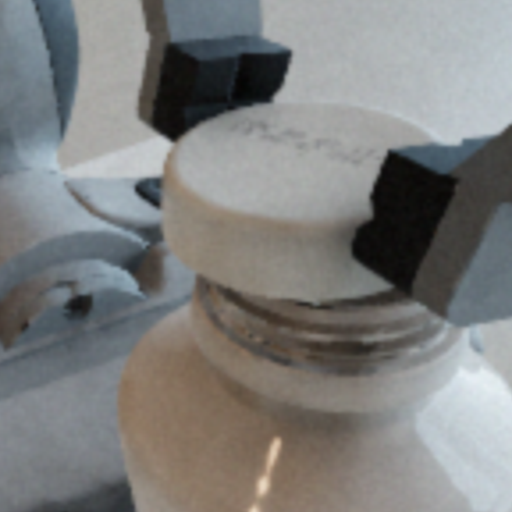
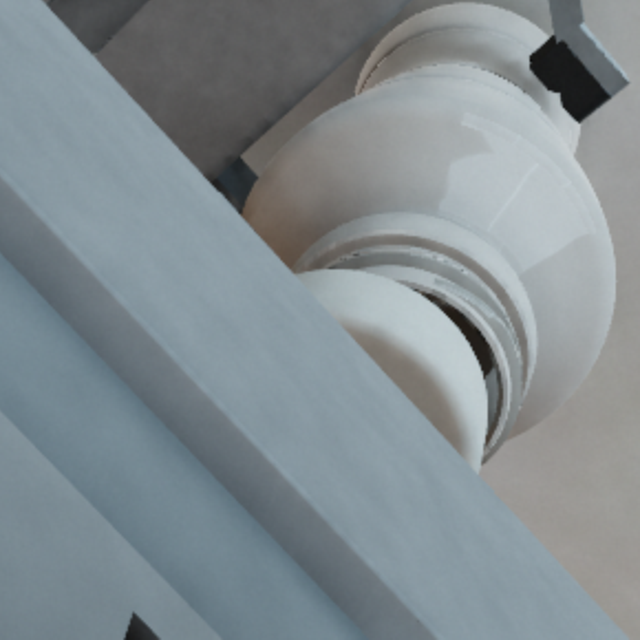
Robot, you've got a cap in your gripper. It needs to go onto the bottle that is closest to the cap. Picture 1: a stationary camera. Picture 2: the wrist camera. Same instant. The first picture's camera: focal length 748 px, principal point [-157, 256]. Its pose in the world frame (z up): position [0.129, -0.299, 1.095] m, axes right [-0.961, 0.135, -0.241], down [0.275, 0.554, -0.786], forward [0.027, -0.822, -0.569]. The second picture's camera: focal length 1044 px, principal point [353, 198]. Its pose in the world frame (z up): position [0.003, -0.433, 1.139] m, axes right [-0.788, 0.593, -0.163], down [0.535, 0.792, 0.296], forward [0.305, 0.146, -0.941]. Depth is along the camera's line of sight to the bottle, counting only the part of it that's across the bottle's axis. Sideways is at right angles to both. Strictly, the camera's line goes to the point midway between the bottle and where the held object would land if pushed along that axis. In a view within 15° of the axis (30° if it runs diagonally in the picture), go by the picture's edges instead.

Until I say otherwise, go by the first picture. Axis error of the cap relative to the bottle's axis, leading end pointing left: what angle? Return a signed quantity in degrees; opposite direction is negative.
-1
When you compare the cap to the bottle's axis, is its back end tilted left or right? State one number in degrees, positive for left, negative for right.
1
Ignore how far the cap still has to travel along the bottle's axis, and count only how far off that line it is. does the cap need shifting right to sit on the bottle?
yes
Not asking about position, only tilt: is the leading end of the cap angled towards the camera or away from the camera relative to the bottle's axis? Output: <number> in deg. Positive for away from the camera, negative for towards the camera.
0
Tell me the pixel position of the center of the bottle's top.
[330, 242]
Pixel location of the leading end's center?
[292, 224]
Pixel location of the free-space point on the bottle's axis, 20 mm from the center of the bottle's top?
[348, 131]
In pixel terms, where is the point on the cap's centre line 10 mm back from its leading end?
[297, 171]
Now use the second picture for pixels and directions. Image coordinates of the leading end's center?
[345, 400]
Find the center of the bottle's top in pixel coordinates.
[389, 389]
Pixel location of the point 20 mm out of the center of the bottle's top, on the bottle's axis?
[367, 467]
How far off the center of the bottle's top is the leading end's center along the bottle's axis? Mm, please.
3.2 mm
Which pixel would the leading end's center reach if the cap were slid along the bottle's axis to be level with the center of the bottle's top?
[349, 389]
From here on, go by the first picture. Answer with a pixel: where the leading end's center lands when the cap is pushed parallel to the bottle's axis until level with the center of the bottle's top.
[290, 240]
